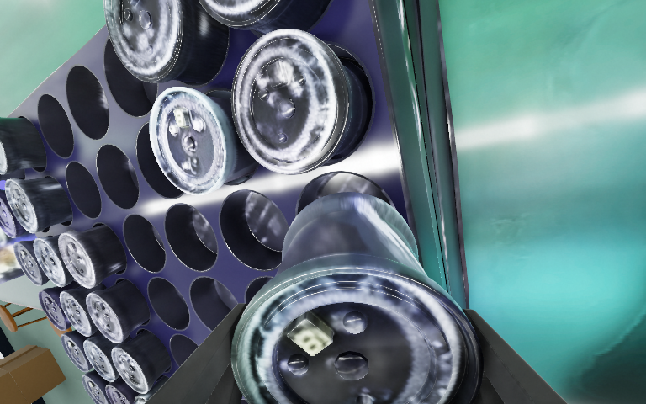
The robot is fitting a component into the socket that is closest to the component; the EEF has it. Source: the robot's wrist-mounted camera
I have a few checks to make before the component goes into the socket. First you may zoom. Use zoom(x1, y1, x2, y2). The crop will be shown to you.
zoom(200, 34, 570, 404)
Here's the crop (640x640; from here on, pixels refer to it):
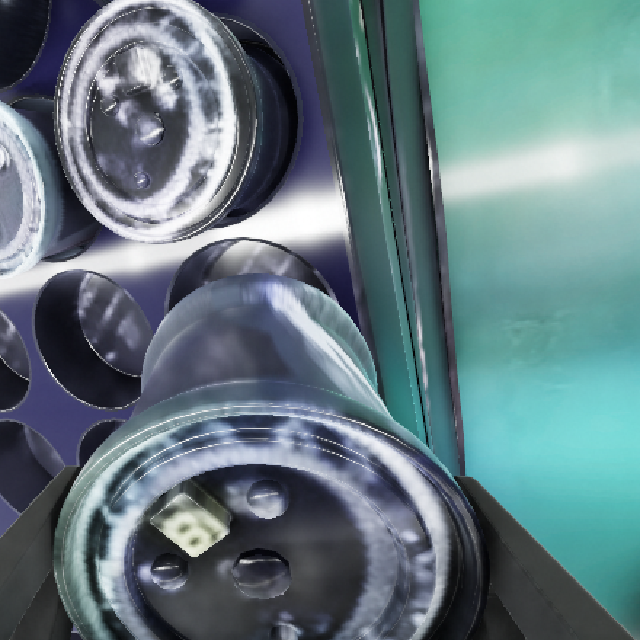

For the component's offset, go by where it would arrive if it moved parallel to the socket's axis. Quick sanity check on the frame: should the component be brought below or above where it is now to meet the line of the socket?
Above

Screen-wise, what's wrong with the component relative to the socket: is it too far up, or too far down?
It's too far down on the screen.

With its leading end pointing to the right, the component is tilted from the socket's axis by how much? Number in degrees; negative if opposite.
-19.0

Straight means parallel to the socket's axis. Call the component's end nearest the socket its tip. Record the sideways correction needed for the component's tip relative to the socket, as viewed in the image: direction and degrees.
Right, 19.0°

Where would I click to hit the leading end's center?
[255, 377]

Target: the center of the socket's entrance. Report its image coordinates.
[246, 327]

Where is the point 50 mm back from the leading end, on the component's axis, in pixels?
[259, 491]

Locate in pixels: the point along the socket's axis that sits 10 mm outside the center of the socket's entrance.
[238, 336]

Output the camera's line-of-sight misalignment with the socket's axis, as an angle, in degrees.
29.0°

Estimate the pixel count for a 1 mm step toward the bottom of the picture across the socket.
2.3

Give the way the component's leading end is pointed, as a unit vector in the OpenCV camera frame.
[0.08, -0.30, 0.95]

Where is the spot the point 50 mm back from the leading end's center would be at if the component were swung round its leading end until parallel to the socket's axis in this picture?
[185, 478]

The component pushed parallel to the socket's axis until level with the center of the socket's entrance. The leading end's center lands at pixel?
[283, 336]
